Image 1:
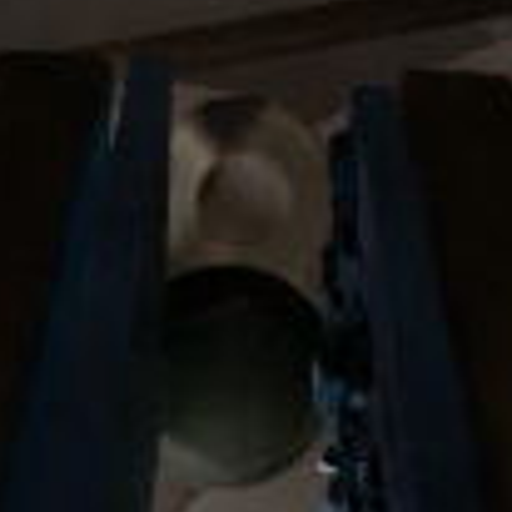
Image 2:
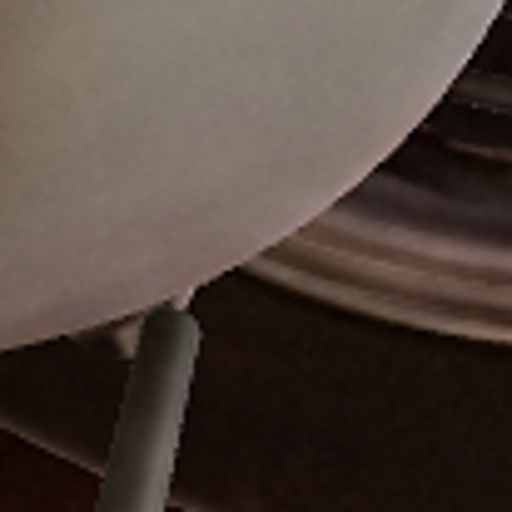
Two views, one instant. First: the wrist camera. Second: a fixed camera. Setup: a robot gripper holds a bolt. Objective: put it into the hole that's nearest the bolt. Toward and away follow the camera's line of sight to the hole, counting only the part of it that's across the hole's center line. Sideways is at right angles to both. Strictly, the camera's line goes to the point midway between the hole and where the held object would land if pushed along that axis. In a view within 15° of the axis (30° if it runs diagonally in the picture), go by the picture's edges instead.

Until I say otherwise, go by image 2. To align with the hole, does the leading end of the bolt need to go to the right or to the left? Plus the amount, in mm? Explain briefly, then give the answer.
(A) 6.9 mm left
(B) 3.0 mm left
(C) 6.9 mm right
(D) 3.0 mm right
Leading end at (171, 325), hole at (108, 305)
Gap along the axis ≈ 5.9 mm
Pushed straight in, it lands at (185, 290)
Its miss has a component of 65.2 px to the right
Scale that way ≈ 9.51 px/mm
Offset = 65.2 / 9.51 = 6.9 mm
So: A

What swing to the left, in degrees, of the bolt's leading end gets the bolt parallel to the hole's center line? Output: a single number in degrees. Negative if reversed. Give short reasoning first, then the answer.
Leading end at (171, 325)
20 mm back along its center line: (138, 472)
If it were straight, that would be at (117, 461)
The difference has a component of 23.7 px to the right
At about 10.95 px/mm, that's 23.7 / 10.95 = 2.2 mm
Its tail end leans asin(2.2 / 20) = 6° that way, so its leading end points to the left
So: -6

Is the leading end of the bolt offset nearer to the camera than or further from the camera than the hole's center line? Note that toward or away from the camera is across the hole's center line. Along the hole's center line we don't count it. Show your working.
Image 2: leading end at (171, 325), hole at (108, 305)
Image 1: leading end at (171, 296), hole at (242, 197)
Let g be the gap along the axis, d the offset away from image 2's camera, and s the offset to the right in image 2
s ≈ 6.8 mm
In image 2 it looks -0.8 mm out along the axis: 0.67 g + 0.74 d - 0.02 s = -0.8
In image 1 it looks 8.4 mm across the axis (down is positive): -0.92 d + 0.4 s = 8.4
Solving: g = 5.8 mm, d = -6.2 mm
So: nearer
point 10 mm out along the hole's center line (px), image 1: (275, 210)
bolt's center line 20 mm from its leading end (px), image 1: (199, 337)
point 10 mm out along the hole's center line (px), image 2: (80, 366)
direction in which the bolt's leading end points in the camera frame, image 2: [0.10, -0.58, 0.81]
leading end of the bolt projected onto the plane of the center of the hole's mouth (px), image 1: (156, 285)
